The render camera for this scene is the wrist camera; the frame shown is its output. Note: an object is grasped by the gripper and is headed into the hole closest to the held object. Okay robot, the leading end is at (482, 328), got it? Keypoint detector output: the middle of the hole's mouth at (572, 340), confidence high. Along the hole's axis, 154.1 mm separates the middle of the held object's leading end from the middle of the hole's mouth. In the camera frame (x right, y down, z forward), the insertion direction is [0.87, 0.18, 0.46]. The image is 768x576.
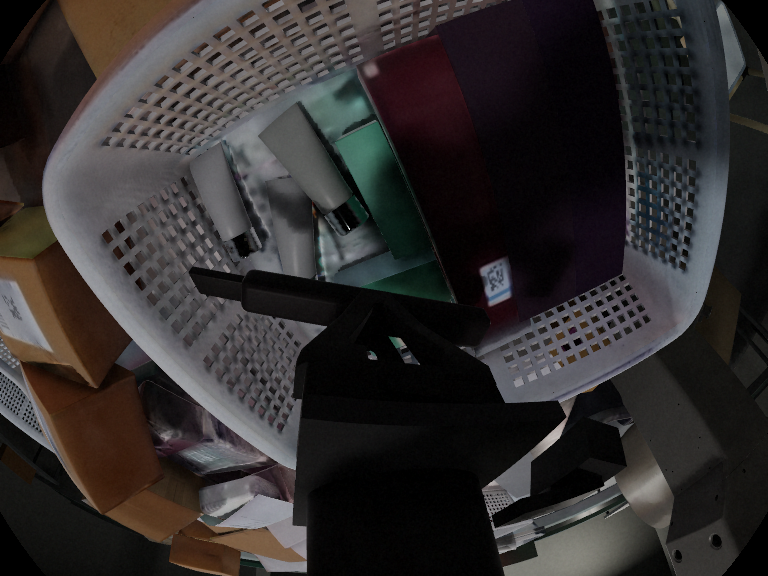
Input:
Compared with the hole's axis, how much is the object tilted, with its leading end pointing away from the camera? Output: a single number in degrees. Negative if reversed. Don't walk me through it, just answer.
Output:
-15

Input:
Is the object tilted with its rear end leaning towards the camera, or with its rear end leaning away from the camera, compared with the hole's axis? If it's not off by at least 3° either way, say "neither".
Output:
Away

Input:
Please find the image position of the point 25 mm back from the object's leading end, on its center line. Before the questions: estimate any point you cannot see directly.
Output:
(447, 323)

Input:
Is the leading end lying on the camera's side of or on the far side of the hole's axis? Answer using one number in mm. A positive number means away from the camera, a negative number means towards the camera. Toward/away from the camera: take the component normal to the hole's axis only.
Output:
-11.9

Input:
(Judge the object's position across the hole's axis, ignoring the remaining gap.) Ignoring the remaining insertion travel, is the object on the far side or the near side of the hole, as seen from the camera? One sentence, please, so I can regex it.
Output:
It is on the near side.
